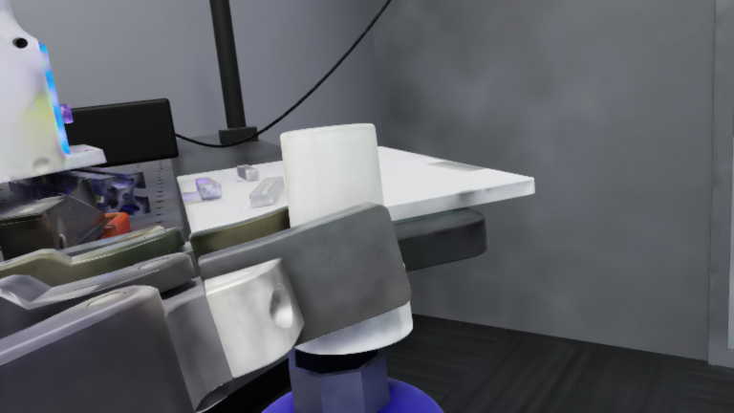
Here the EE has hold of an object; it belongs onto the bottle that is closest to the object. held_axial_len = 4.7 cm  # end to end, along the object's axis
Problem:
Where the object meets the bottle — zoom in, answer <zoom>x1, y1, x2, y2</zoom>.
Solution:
<zoom>150, 43, 520, 413</zoom>
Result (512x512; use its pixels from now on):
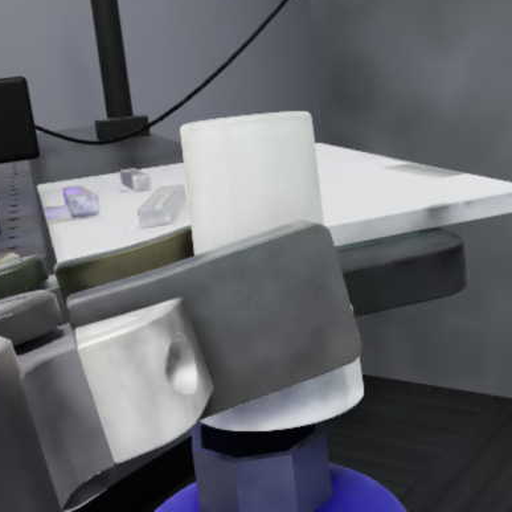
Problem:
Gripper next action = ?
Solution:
Tilt the object's upper end 6 degrees toward the viewer, pivoting on its lower end. Shift the object 4.0 mm to the left and 1.0 mm toward the viewer. Then slide it straight on.
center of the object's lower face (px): x=278, y=400
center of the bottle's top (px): x=257, y=428
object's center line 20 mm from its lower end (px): x=265, y=283
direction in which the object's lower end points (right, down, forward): [0.11, 0.99, 0.09]
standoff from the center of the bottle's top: 3.9 mm
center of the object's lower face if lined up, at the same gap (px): x=254, y=406
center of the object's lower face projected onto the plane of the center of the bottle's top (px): x=281, y=422
